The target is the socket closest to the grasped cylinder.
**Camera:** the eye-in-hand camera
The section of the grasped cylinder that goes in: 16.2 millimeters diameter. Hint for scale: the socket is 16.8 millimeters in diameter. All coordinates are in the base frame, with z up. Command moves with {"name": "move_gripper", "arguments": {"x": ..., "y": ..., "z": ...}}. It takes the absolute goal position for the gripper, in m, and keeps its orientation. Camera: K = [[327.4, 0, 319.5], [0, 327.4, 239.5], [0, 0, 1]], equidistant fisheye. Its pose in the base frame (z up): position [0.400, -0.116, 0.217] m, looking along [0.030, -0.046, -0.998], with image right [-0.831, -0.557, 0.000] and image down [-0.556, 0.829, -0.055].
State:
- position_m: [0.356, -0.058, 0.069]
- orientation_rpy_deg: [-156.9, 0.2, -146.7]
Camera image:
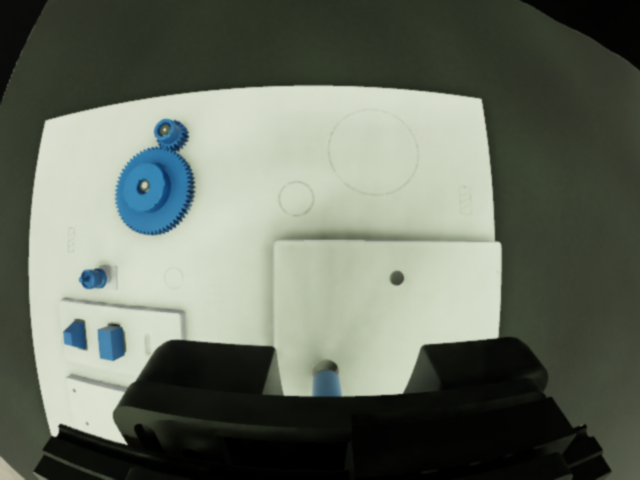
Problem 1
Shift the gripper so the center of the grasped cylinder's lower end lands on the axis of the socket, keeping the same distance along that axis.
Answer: {"name": "move_gripper", "arguments": {"x": 0.356, "y": -0.058, "z": 0.069}}
